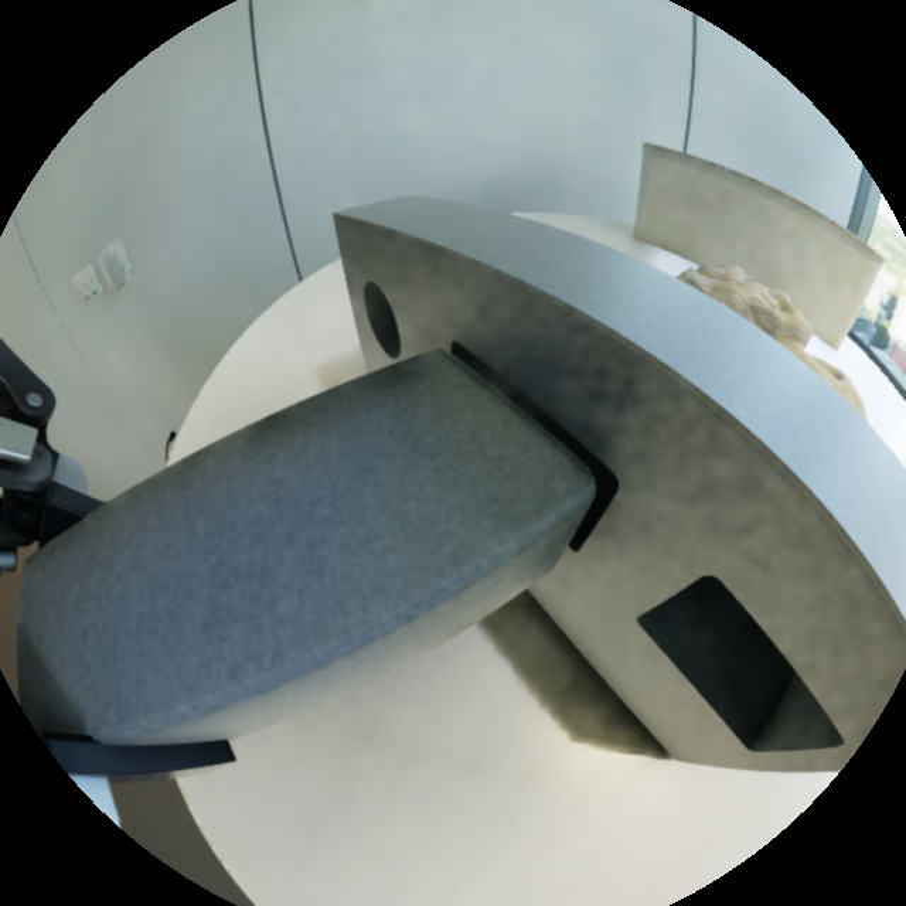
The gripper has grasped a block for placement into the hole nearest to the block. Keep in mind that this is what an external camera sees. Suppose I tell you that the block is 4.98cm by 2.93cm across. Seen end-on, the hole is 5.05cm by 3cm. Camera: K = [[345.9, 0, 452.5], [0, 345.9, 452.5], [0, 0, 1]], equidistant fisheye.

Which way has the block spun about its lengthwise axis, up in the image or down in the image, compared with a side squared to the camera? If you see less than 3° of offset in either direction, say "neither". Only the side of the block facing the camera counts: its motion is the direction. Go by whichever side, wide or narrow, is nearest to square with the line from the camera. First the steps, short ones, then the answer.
Across its leading end, its midline runs from (451,394) to (580,521)
Square to the camera, that would run from (459,360) to (553,538)
So it's rolled about 33° up in the image
Final answer: Up
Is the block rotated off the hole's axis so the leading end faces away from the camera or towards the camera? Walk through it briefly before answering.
If it were straight, the block would be seen about 62° from end-on
It's seen about 60° from end-on
Its back end leans 62 - 60 = 2° towards the camera, so its leading end points away from the camera
Final answer: Away
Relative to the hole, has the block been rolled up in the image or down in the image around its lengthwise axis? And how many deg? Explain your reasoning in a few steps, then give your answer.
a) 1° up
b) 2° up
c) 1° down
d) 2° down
Across its leading end, its midline runs from (451,394) to (580,521)
Matched to the hole, that would run from (451,392) to (580,523)
So it's rolled about 2° up in the image
Final answer: b
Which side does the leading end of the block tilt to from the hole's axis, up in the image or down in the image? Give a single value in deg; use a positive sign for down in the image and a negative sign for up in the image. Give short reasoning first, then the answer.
Leading end at (508,448)
50 mm back along its center line: (292,558)
If it were straight, that would be at (298,565)
The difference has a component of 8.7 px up in the image
At about 5.31 px/mm, that's 8.7 / 5.31 = 1.6 mm
Its back end leans asin(1.6 / 50) = 2° that way, so its leading end points down in the image
Final answer: 2
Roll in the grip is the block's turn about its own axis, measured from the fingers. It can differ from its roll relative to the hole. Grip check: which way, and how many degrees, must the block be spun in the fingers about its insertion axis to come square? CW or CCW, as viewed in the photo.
CW 2°
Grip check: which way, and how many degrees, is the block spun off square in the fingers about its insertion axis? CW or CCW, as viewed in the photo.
CCW 2°
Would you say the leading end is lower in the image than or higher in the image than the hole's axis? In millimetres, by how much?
0.0 mm
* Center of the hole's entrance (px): (515,444)
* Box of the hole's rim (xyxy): [450, 337, 623, 554]
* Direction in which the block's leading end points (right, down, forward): [0.84, -0.41, 0.36]
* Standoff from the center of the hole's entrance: 2.2 mm
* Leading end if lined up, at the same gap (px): (508,448)
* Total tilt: 3°
